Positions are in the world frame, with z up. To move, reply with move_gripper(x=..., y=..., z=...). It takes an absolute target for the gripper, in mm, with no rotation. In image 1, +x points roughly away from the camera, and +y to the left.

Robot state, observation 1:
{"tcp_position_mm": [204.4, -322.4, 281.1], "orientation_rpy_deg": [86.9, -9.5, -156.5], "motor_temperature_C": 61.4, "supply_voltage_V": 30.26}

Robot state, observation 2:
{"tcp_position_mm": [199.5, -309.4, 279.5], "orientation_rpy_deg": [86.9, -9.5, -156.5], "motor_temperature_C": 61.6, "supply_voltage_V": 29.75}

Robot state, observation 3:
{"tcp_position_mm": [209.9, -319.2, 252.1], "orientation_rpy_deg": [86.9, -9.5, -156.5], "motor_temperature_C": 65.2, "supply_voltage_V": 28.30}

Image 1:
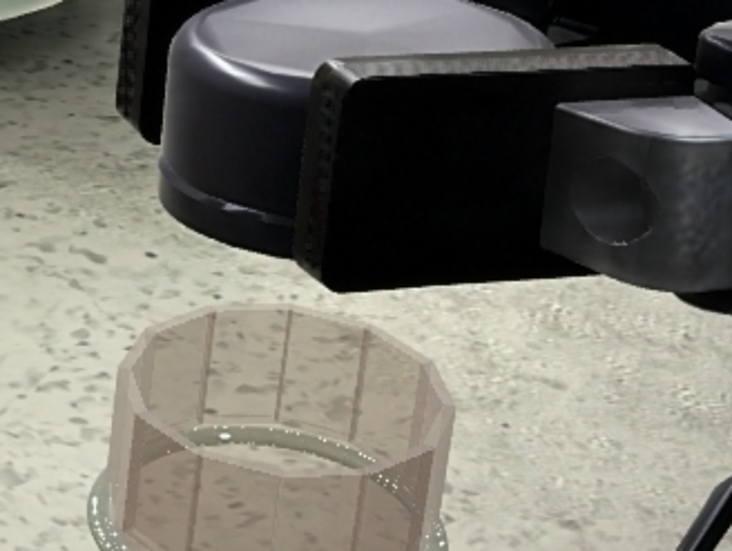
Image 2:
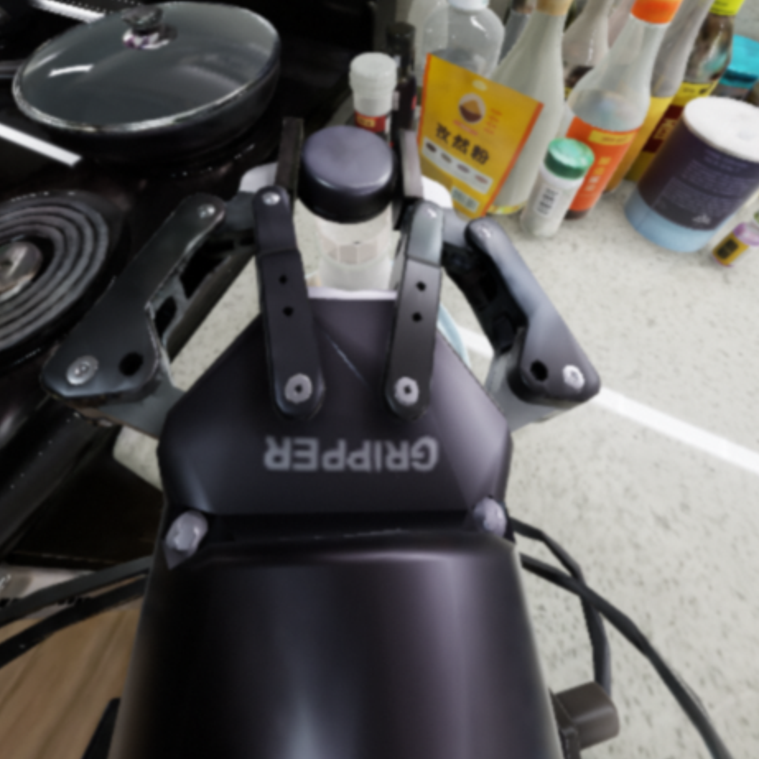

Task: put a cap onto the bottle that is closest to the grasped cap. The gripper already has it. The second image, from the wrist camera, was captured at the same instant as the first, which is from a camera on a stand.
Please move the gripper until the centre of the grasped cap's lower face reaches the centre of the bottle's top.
move_gripper(x=211.6, y=-314.5, z=228.2)

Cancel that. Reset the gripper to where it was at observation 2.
move_gripper(x=199.5, y=-309.4, z=279.5)
